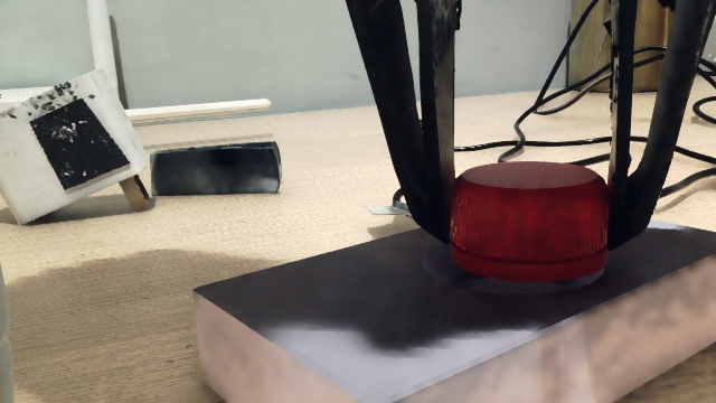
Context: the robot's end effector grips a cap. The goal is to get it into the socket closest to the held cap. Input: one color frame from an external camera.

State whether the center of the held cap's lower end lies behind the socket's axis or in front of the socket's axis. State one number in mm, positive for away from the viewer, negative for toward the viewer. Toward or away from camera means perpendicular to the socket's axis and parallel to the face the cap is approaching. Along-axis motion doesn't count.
-0.2
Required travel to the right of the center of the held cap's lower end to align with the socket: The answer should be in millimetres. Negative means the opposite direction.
-3.3
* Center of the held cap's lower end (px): (527, 255)
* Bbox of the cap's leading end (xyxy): [451, 233, 606, 282]
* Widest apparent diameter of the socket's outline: 183 px
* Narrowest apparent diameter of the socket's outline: 58 px
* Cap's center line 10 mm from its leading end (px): (527, 207)
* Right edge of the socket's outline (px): (604, 264)
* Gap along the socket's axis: 1.5 mm
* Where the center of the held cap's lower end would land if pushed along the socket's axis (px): (527, 262)
